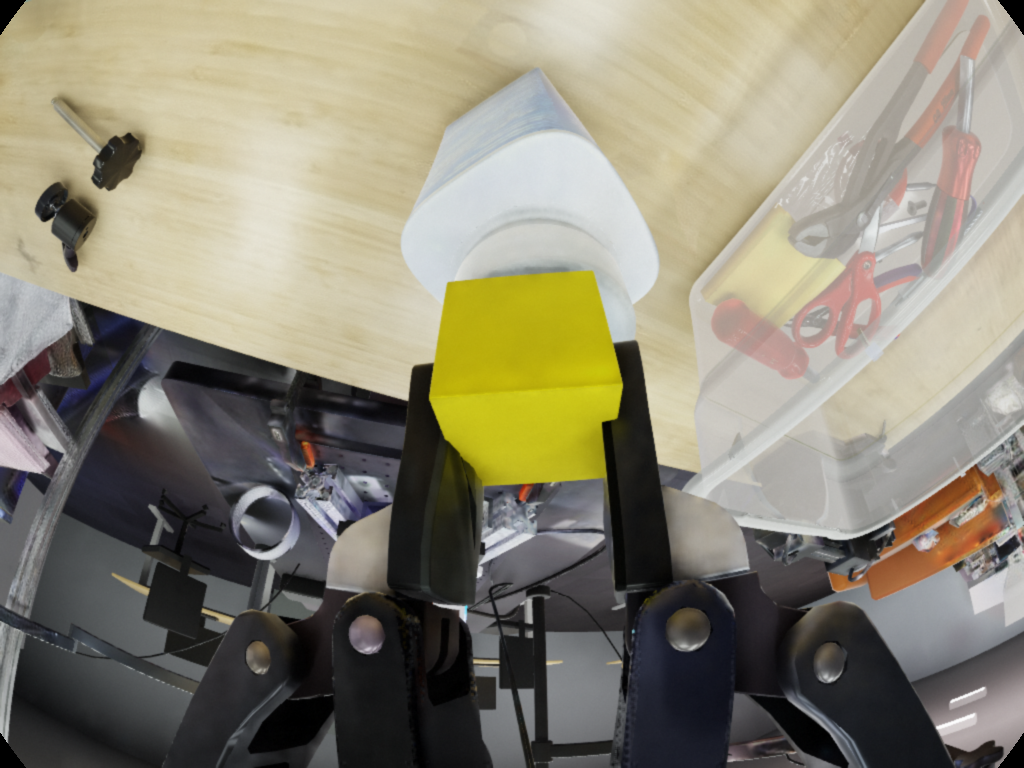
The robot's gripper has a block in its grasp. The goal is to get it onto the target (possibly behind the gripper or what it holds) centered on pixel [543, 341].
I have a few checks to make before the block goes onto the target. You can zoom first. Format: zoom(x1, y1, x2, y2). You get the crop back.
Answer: zoom(340, 140, 720, 520)
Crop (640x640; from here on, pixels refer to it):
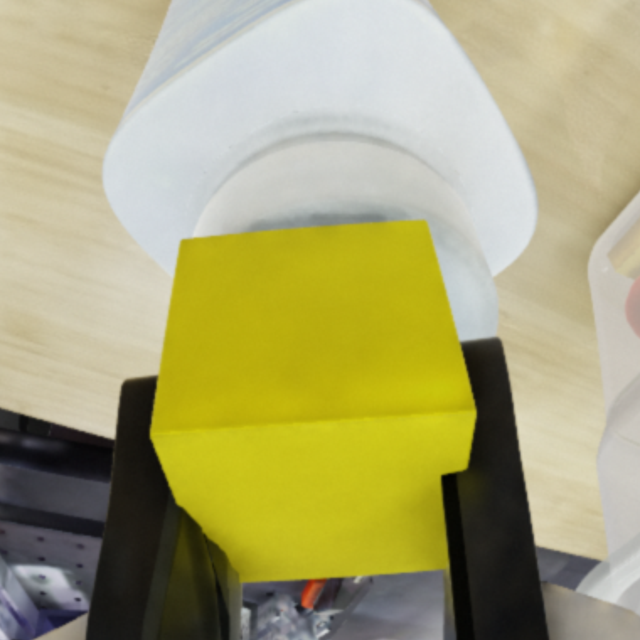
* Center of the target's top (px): [342, 339]
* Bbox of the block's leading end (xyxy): [179, 217, 427, 400]
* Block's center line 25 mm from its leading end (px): [321, 510]
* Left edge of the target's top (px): [183, 352]
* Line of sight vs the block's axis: 42.2°
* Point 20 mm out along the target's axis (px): [354, 473]
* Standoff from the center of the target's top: 4.1 mm
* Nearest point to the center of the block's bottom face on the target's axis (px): [344, 363]
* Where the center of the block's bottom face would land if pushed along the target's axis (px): [310, 294]

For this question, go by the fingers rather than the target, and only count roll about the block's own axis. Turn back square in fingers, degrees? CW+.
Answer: -5.6°

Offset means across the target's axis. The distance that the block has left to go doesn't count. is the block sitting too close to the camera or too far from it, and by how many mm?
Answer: too close to the camera, 7.5 mm

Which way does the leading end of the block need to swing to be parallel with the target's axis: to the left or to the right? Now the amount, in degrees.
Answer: 0.0°

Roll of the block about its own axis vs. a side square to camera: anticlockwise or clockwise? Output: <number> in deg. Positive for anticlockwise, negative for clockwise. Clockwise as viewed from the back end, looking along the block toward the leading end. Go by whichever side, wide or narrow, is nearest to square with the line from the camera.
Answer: 2.0
